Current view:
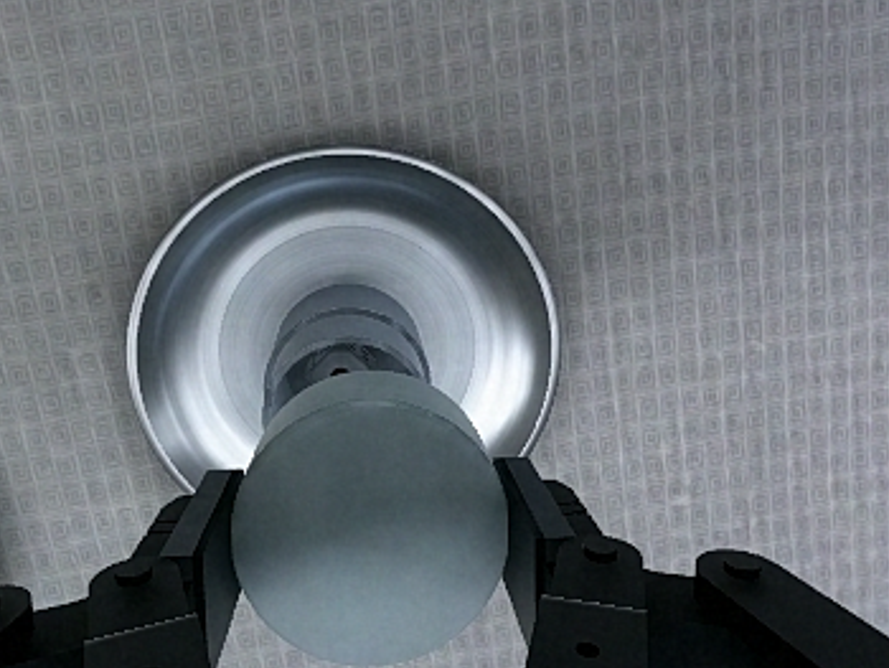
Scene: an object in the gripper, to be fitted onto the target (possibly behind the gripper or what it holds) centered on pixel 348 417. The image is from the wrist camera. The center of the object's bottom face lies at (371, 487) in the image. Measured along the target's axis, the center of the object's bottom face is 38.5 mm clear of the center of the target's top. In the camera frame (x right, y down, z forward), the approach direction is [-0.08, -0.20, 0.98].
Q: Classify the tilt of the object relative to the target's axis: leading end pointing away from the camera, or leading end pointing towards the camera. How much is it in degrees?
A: away, 6°
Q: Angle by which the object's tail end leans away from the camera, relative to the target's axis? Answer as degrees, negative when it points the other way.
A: -6
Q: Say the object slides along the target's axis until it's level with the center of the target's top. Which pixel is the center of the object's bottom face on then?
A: (367, 414)
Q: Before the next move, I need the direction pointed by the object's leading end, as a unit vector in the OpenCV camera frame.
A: [-0.06, -0.10, 0.99]
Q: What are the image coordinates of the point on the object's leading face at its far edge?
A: (373, 602)
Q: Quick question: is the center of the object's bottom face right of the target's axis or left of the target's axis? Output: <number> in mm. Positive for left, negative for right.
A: -5.0
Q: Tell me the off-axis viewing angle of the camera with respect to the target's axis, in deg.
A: 24°
